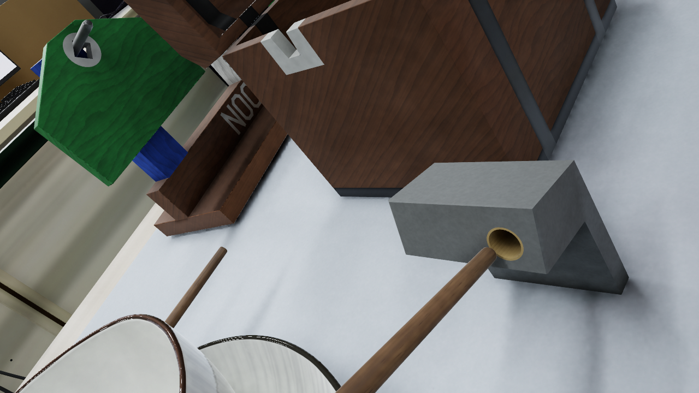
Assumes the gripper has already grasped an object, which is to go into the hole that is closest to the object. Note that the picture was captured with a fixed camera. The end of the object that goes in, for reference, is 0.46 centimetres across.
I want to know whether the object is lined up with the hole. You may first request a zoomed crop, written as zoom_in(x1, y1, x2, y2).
zoom_in(410, 210, 520, 320)
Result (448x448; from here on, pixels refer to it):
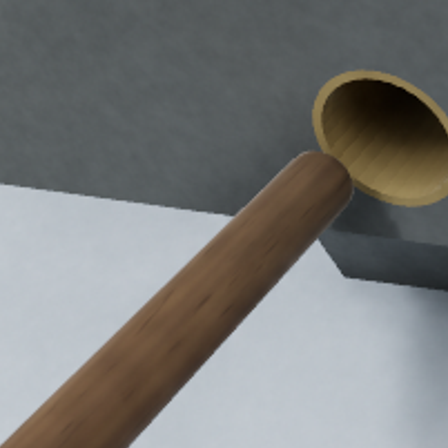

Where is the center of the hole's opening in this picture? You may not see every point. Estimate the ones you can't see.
(386, 139)

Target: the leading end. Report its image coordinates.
(327, 175)

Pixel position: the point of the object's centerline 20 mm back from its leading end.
(160, 348)

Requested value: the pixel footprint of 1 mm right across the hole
16.9

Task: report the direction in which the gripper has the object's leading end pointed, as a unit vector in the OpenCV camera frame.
[0.65, -0.43, 0.63]

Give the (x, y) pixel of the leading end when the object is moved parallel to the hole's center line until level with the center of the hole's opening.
(335, 165)

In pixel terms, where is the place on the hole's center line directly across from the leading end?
(377, 149)

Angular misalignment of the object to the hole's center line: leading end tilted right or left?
right

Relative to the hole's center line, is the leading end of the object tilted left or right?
right

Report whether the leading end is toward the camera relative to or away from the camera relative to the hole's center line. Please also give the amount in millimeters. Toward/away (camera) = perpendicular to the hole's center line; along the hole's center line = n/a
away, 4.5 mm

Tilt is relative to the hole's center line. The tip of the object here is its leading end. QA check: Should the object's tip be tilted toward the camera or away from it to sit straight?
The tip should be tilted 2.0° toward the camera.
